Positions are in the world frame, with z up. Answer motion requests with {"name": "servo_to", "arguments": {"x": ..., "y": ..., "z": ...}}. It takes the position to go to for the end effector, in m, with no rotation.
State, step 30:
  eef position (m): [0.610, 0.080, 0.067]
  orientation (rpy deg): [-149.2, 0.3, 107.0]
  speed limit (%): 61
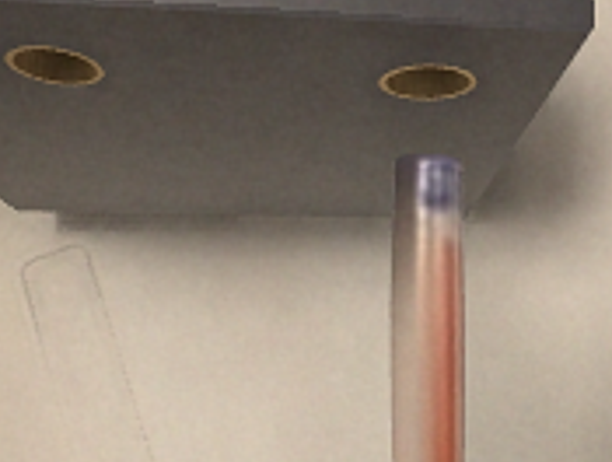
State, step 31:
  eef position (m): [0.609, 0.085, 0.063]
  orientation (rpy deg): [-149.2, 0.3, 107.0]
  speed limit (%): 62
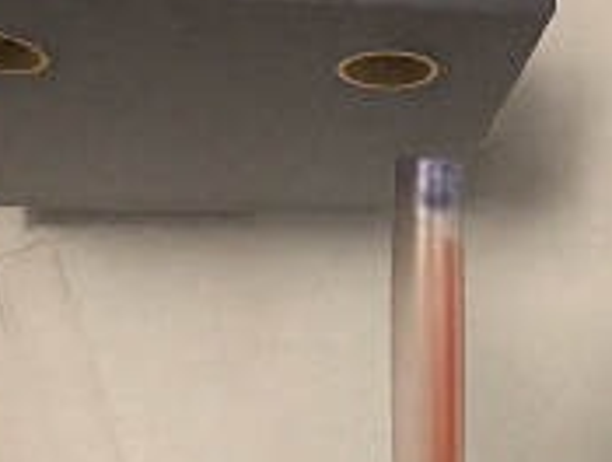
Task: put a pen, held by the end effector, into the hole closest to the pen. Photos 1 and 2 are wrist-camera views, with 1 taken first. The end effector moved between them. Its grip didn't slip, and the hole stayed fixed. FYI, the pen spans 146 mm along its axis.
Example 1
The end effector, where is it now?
[0.609, 0.085, 0.063]

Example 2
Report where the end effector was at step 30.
[0.610, 0.080, 0.067]
